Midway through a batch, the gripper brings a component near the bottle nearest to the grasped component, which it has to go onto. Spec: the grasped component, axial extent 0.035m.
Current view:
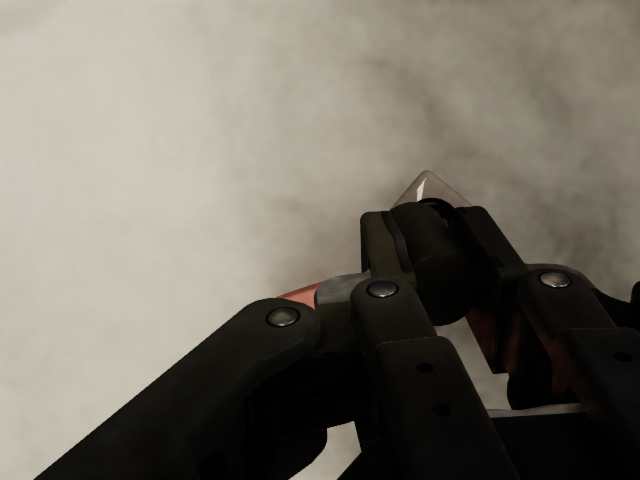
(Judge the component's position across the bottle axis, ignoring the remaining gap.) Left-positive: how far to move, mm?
-7 mm

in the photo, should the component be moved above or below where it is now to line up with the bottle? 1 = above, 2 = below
1

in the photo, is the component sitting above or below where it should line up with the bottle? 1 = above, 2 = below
2

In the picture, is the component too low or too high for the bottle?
It's too low in the picture.

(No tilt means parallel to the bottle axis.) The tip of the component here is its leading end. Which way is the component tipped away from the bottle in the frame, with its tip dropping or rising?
rising

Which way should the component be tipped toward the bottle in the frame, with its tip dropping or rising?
dropping

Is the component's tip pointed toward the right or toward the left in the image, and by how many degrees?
Toward the left, 9°

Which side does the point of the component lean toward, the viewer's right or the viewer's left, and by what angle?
The viewer's left, 9°

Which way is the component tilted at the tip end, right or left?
Left
